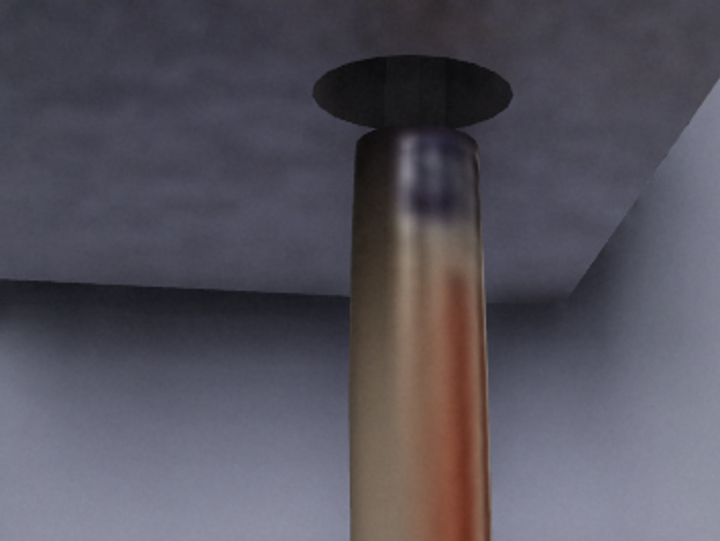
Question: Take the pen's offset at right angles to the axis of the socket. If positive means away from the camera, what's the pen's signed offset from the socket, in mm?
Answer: +1.9 mm
